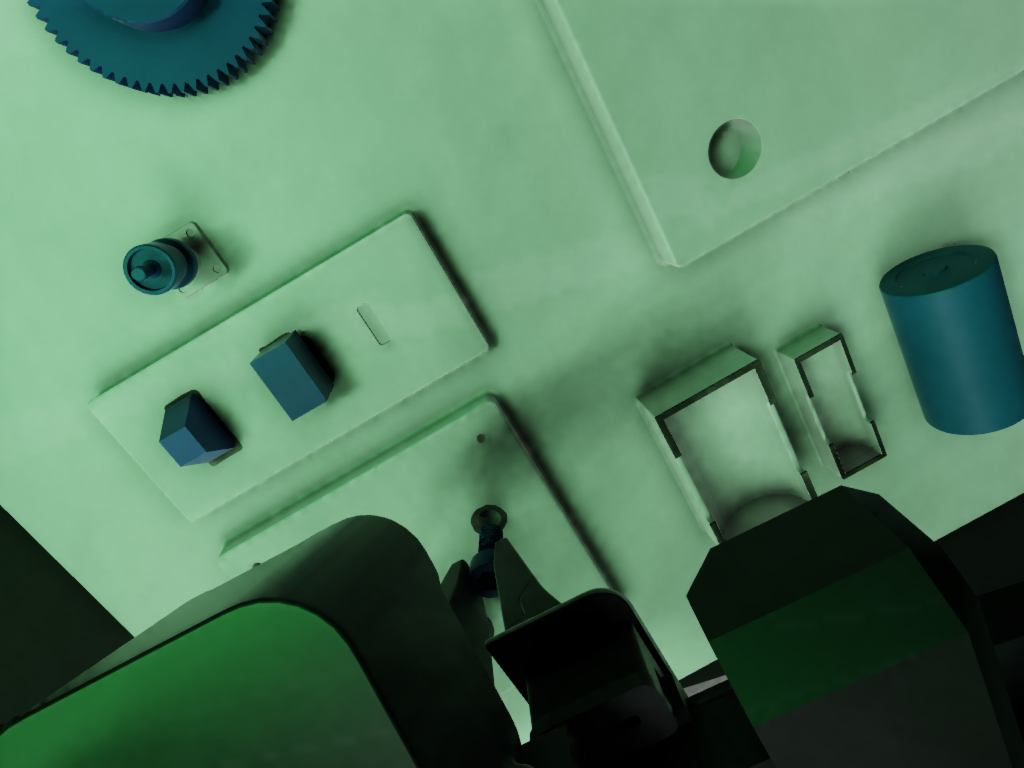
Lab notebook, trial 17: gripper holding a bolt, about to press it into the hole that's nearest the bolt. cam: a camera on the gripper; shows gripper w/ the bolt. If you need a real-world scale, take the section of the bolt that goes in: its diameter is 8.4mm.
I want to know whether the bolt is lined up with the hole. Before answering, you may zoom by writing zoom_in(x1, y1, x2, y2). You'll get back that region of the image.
zoom_in(450, 480, 560, 590)
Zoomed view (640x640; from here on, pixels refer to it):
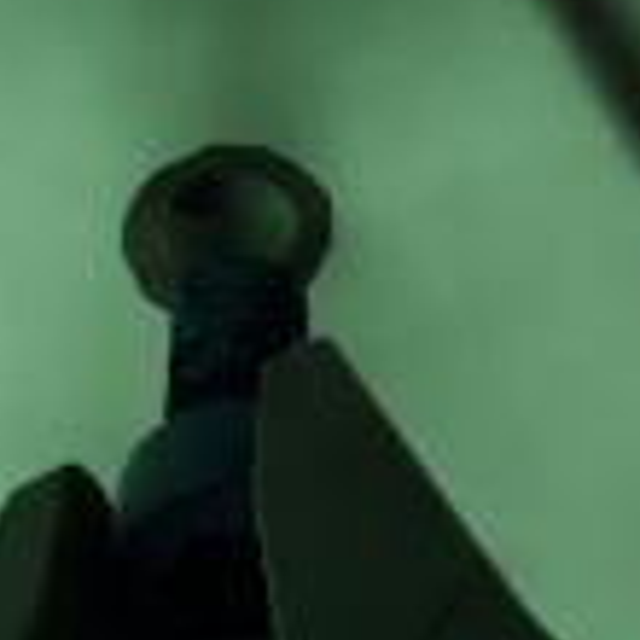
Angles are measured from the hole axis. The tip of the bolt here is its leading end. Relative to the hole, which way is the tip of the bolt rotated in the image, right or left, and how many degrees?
Right, 6 degrees
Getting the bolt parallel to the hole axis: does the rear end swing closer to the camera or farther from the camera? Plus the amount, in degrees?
1° farther
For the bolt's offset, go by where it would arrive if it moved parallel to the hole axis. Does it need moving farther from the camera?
No.
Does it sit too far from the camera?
Yes.
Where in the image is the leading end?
(240, 310)
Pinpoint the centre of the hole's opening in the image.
(227, 236)
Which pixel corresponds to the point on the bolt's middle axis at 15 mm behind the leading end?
(236, 451)
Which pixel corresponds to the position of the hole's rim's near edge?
(216, 173)
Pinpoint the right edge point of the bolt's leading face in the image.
(308, 300)
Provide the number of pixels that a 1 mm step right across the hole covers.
16.3
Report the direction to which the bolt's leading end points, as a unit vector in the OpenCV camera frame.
[-0.02, -0.31, 0.95]
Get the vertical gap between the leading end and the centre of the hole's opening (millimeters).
4
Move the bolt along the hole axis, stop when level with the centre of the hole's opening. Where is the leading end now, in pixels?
(233, 271)
